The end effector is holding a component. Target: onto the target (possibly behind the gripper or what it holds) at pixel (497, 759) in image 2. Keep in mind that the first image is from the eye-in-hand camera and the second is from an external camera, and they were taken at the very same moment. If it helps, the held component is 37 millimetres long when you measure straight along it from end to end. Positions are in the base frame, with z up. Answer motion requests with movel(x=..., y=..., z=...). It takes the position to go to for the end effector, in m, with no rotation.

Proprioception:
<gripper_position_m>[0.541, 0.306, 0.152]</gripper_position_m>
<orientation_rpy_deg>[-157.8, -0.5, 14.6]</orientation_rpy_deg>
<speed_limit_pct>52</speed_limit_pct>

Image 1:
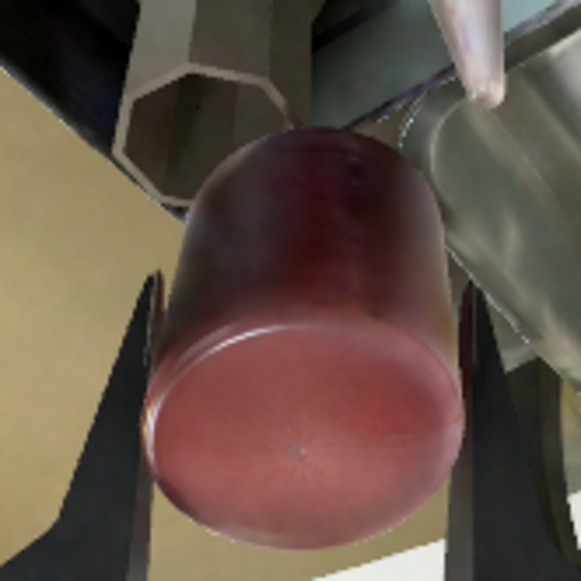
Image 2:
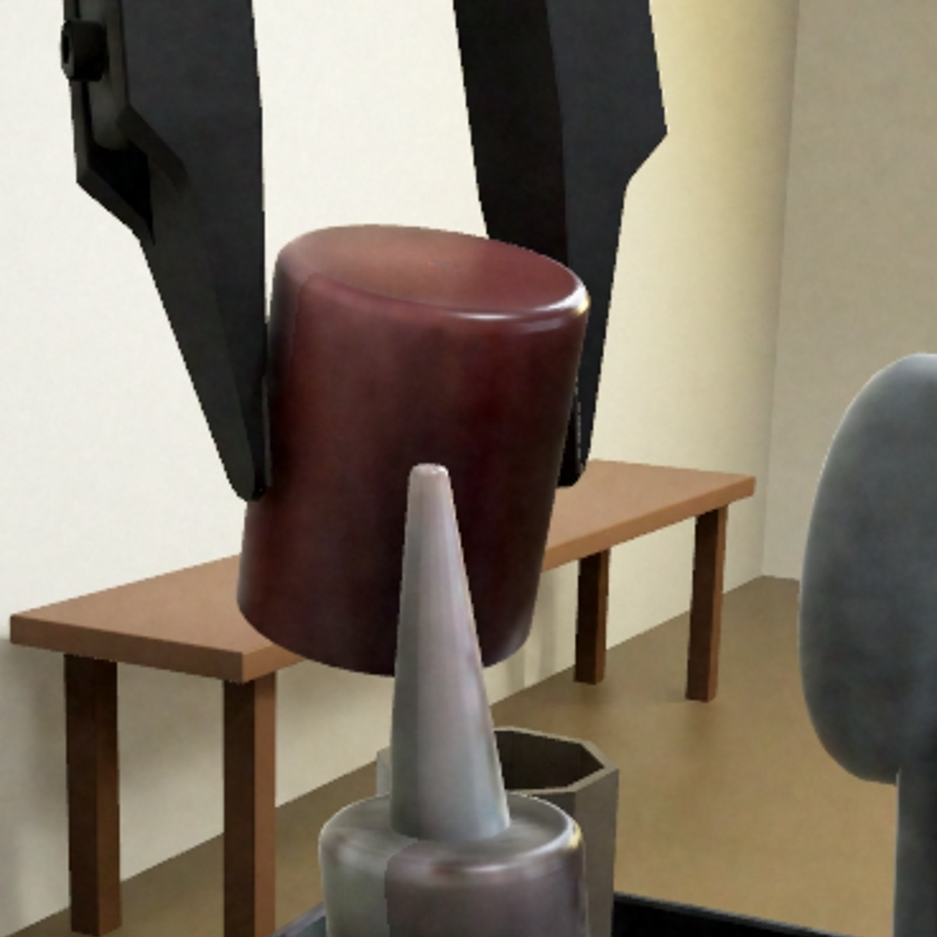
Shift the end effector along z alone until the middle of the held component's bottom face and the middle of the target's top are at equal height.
movel(x=0.541, y=0.306, z=0.134)
